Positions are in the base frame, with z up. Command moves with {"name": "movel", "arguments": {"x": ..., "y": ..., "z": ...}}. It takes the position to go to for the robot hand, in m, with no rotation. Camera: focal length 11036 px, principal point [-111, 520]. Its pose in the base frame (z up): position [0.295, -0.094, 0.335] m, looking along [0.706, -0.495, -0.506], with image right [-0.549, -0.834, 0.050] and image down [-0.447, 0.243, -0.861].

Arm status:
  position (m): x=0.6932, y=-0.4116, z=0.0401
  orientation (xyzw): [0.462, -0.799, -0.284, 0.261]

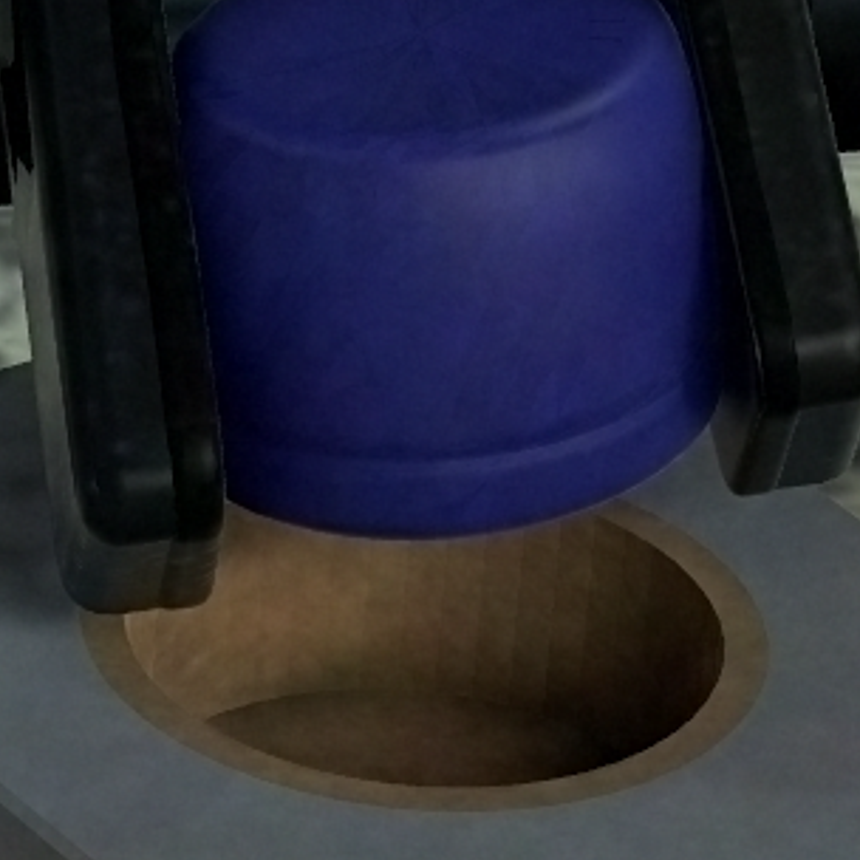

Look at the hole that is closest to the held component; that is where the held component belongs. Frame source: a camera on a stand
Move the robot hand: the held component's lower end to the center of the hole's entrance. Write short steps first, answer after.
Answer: Now at x=0.6932, y=-0.4116, z=0.0401
Move by x=0.0002, y=-0.0001, z=-0.0132
x: 0.6932 + 0.0002 = 0.6934
y: -0.4116 - 0.0001 = -0.4117
z: 0.0401 - 0.0132 = 0.0269
Final answer: {"name": "movel", "arguments": {"x": 0.6934, "y": -0.4117, "z": 0.0269}}
